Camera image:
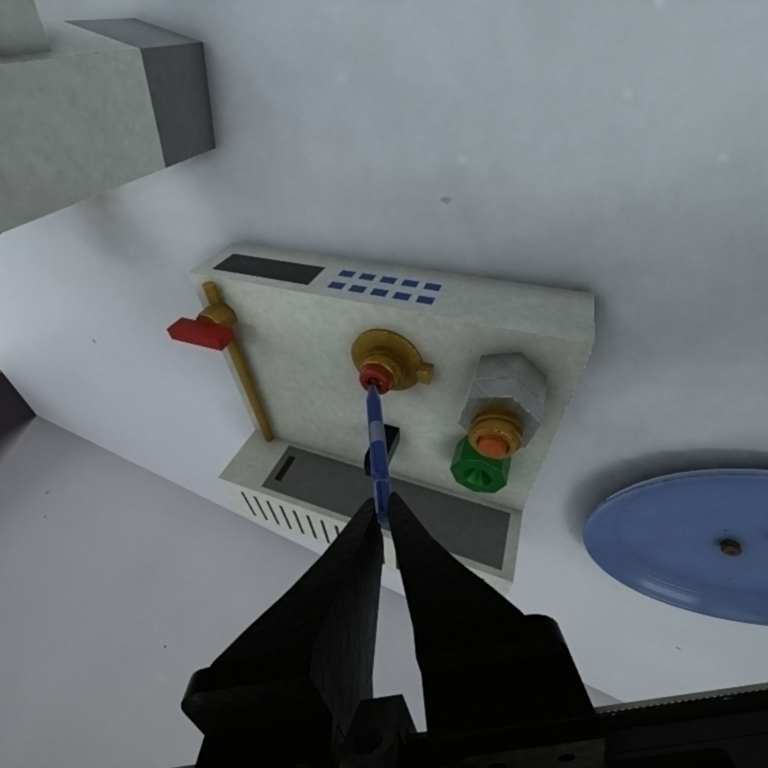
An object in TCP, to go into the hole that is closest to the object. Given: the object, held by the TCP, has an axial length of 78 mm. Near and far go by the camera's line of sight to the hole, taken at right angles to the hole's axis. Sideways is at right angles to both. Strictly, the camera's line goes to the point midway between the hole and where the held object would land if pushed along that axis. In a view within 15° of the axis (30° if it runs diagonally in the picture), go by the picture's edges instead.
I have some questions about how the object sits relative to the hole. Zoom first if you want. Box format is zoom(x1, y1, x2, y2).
zoom(300, 340, 400, 440)
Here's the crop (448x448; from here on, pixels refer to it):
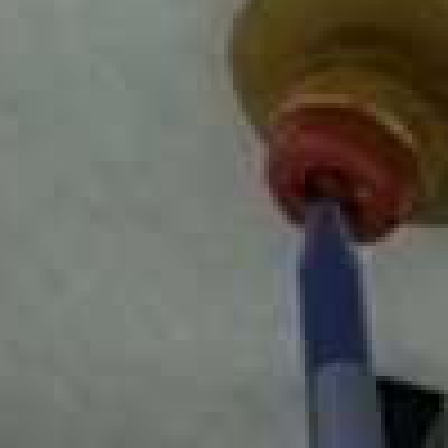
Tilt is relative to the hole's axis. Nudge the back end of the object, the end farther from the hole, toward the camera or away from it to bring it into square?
Away from it
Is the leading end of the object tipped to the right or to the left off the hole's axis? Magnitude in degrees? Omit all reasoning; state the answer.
Left, 23°
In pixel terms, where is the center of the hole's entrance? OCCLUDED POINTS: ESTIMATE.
(327, 198)
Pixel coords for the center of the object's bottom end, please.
(323, 208)
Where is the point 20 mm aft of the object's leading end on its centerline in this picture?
(334, 329)
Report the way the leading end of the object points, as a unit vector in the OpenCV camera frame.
[-0.09, -0.67, 0.73]
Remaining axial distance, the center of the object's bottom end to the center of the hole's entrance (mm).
2.0 mm
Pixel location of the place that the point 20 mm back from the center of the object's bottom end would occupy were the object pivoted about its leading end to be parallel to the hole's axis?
(257, 325)
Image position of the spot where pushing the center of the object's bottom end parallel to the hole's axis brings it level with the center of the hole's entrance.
(329, 197)
